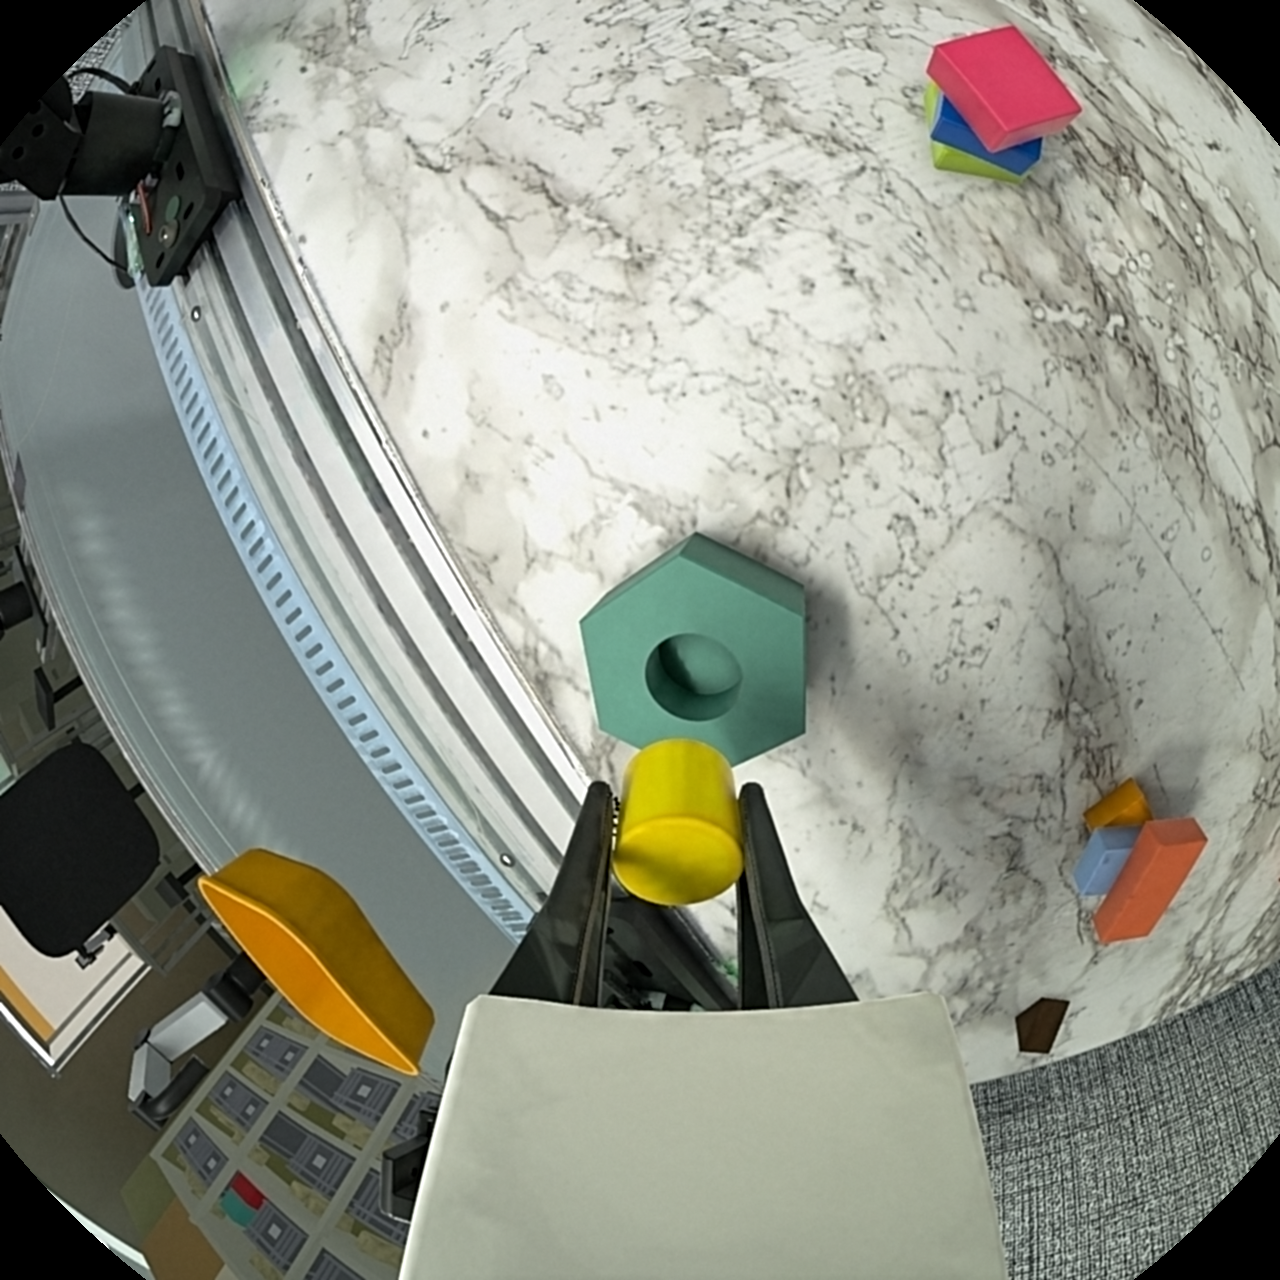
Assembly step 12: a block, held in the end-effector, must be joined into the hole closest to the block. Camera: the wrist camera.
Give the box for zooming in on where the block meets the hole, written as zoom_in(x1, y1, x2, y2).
zoom_in(500, 530, 880, 910)
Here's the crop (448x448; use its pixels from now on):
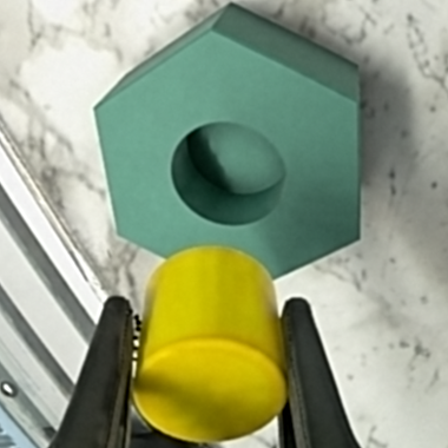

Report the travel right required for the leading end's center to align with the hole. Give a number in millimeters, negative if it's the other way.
-6

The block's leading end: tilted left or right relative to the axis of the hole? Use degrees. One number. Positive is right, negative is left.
-12

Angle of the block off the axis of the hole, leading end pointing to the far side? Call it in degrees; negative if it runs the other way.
4

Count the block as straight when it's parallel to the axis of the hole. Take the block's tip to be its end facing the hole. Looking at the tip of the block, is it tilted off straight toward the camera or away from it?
Away

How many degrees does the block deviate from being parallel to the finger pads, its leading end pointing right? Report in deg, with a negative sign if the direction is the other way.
0

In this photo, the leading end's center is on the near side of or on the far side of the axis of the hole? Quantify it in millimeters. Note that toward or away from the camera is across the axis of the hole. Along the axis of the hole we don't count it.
10 mm to the far side

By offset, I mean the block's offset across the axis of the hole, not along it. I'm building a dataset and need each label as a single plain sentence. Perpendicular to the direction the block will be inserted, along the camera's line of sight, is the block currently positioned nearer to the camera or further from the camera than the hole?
It is positioned further from the camera.
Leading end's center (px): (210, 298)
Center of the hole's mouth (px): (227, 175)
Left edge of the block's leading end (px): (146, 283)
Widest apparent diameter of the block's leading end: 131 px
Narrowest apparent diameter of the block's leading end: 101 px
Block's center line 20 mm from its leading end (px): (210, 358)
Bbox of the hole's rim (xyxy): [170, 121, 285, 225]
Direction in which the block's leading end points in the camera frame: [0.05, -0.41, 0.91]
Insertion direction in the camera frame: [0.26, -0.40, 0.88]
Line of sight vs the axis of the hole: 30 degrees
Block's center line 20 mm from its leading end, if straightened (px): (189, 357)
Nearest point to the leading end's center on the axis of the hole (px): (196, 254)
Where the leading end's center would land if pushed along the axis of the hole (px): (238, 214)
